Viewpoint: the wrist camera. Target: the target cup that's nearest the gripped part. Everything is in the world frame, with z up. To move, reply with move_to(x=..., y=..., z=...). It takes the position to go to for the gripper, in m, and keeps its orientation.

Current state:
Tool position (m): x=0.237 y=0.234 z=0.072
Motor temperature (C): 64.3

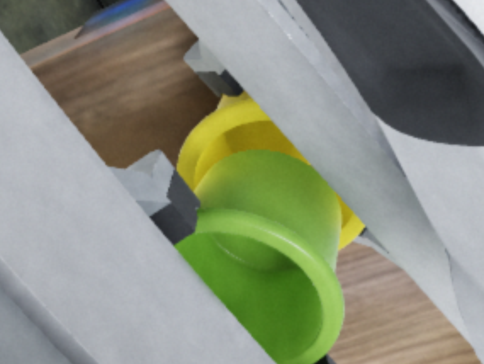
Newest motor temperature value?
64.3 C

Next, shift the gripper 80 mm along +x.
move_to(x=0.317, y=0.234, z=0.072)
